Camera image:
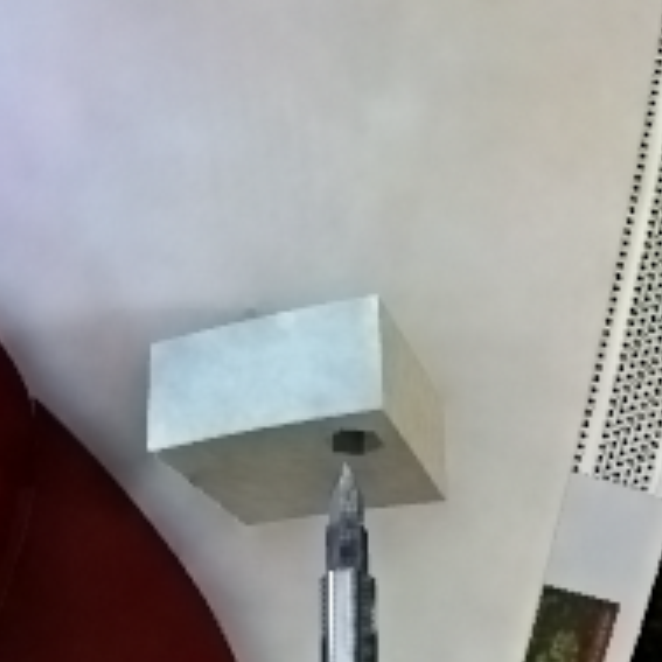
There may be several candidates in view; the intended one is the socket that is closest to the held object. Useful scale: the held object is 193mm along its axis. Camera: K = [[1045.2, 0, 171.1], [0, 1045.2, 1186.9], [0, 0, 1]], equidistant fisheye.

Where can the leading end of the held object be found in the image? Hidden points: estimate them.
(344, 465)
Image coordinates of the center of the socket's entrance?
(353, 442)
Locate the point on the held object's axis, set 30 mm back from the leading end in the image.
(348, 627)
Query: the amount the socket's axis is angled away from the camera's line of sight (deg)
61°
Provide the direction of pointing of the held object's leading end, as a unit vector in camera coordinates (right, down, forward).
[0.01, -0.98, -0.21]
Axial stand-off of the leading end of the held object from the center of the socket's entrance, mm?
5.8 mm
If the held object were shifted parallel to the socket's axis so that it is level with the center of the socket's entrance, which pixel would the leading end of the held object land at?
(344, 436)
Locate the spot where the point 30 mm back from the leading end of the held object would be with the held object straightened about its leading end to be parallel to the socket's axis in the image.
(346, 627)
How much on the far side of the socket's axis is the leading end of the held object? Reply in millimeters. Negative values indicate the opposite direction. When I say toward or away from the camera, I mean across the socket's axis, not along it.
-2.1
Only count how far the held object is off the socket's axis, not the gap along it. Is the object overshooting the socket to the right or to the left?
left
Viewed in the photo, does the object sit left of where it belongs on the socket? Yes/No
Yes
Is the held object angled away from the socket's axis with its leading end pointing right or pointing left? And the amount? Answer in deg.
Left, 1°
